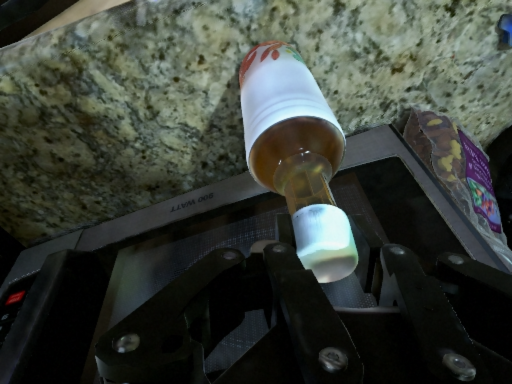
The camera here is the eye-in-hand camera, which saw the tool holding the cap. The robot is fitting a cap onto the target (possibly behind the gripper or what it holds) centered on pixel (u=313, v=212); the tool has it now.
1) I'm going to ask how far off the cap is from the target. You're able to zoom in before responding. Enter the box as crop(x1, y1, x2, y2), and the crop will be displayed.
crop(270, 180, 390, 300)
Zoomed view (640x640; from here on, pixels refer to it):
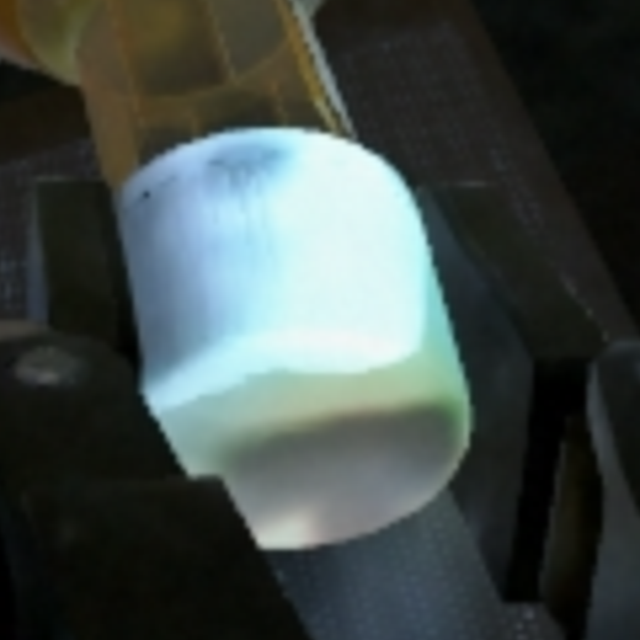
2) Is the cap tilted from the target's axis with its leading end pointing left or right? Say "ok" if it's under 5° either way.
right
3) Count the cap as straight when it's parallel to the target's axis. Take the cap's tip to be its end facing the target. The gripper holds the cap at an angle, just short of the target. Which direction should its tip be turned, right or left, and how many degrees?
Left, 6 degrees
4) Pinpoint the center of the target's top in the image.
(234, 172)
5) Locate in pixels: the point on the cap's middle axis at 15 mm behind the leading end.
(275, 369)
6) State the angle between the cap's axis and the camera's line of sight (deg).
48
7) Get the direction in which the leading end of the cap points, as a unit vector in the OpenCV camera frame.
[0.03, -0.66, 0.75]
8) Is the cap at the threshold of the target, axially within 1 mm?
no
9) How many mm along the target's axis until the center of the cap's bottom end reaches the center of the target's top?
9.6 mm
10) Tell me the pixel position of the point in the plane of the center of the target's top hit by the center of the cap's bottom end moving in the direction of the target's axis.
(234, 172)
